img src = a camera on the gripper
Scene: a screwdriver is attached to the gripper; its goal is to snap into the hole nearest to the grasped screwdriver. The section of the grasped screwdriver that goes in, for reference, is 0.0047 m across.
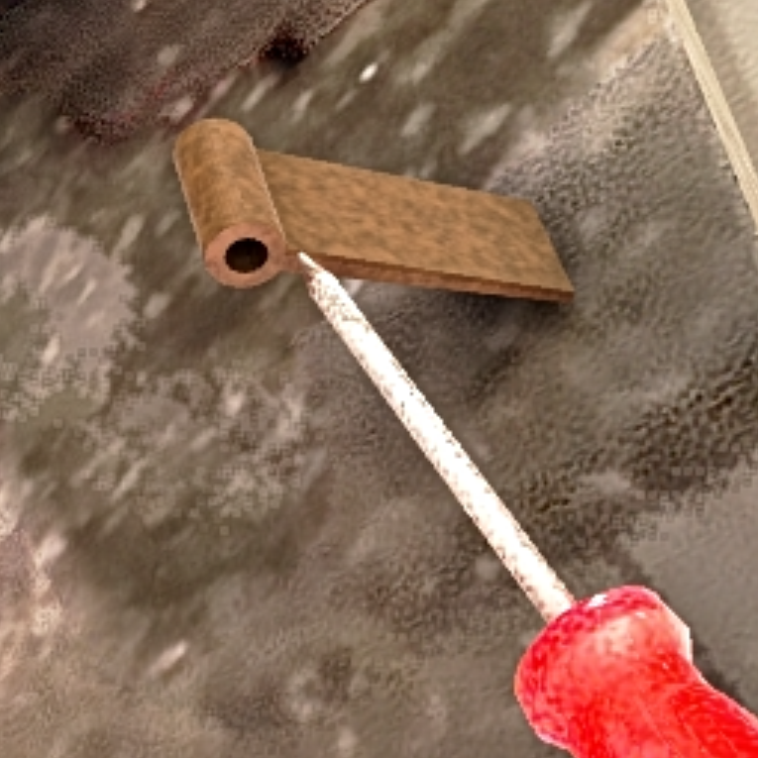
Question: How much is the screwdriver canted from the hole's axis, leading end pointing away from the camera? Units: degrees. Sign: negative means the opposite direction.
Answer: +3
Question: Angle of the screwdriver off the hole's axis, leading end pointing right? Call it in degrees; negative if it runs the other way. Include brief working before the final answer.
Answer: Leading end at (300, 256)
50 mm back along its center line: (439, 448)
If it were straight, that would be at (379, 485)
The difference has a component of 67.9 px right
At about 6.78 px/mm, that's 67.9 / 6.78 = 10.0 mm
Its back end leans asin(10.0 / 50) = 12° that way, so its leading end points left
So: -12
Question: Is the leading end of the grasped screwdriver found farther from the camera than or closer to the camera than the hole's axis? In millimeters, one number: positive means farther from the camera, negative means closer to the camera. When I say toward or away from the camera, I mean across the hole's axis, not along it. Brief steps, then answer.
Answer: Leading end at (300, 256), hole at (246, 255)
Gap along the axis ≈ 1.4 mm
Pushed straight in, it lands at (298, 250)
Its miss has a component of 9.9 px farther from the camera
Scale that way ≈ 4.67 px/mm
Offset = 9.9 / 4.67 = 2.1 mm
So: +2.1
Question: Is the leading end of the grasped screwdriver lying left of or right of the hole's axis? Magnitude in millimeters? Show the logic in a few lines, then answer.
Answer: Leading end at (300, 256), hole at (246, 255)
Gap along the axis ≈ 1.4 mm
Pushed straight in, it lands at (298, 250)
Its miss has a component of 50.9 px right
Scale that way ≈ 6.09 px/mm
Offset = 50.9 / 6.09 = 8.4 mm
So: 8.4 mm right
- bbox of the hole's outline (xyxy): [224, 237, 268, 273]
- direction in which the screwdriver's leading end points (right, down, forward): [-0.50, -0.71, 0.51]
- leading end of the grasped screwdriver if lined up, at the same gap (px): (248, 261)
